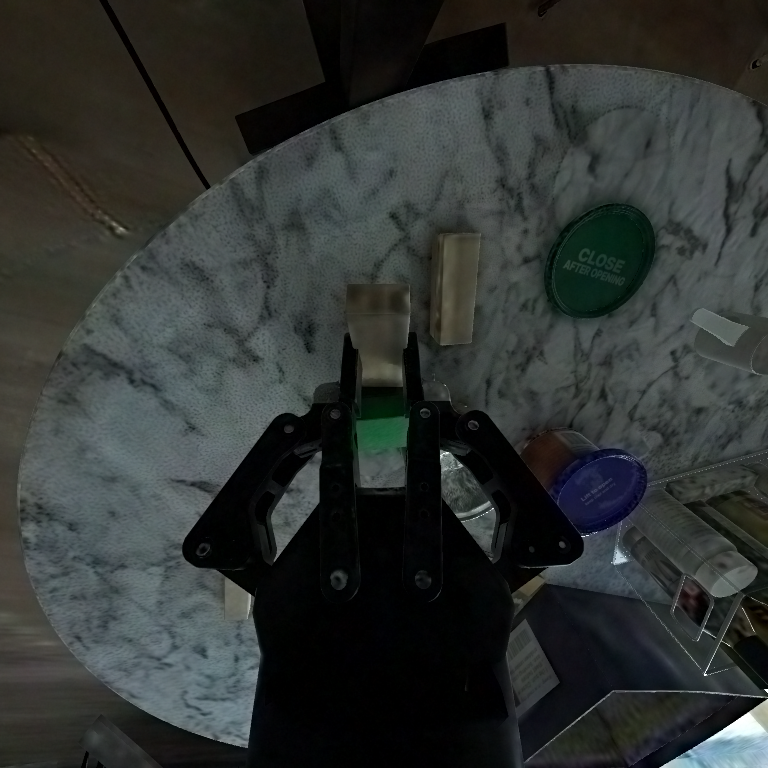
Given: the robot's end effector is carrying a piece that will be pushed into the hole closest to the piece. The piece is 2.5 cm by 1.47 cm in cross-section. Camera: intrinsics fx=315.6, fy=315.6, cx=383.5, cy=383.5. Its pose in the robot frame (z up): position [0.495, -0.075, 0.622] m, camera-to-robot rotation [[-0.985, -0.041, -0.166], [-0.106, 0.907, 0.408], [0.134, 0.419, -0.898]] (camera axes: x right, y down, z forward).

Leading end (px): (382, 375)
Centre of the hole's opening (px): (379, 381)
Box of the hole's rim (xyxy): [355, 368, 404, 396]
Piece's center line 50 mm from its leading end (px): (380, 332)
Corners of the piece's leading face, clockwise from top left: (362, 365), (403, 365), (403, 387), (361, 387)
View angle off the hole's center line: 31°
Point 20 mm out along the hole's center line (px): (380, 363)
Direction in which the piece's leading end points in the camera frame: [0.02, 0.38, 0.93]
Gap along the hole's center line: 1.9 mm
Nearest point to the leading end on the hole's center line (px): (379, 380)
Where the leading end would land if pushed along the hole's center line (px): (382, 377)
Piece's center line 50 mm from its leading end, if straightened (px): (387, 320)

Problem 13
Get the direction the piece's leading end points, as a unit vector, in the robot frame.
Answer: [-0.19, 0.72, -0.67]

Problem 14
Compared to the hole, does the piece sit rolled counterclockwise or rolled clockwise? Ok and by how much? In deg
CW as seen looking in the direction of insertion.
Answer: Clockwise, 8°

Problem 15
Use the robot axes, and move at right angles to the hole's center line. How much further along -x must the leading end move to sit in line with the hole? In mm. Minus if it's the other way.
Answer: -2.0

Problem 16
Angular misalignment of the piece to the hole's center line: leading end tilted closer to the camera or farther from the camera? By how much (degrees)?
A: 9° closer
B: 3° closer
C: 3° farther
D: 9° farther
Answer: D

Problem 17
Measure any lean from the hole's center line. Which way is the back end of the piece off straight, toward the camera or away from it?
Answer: Toward the camera, by 9°.

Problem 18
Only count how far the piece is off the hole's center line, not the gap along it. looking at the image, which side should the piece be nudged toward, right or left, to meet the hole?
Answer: left

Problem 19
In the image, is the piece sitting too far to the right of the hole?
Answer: Yes

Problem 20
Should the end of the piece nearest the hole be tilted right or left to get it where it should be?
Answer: left

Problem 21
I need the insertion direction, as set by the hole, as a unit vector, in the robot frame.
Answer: [-0.12, 0.82, -0.57]

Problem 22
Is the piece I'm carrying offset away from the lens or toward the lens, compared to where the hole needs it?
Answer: It's offset away from the lens.

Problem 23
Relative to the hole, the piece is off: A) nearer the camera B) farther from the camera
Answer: B
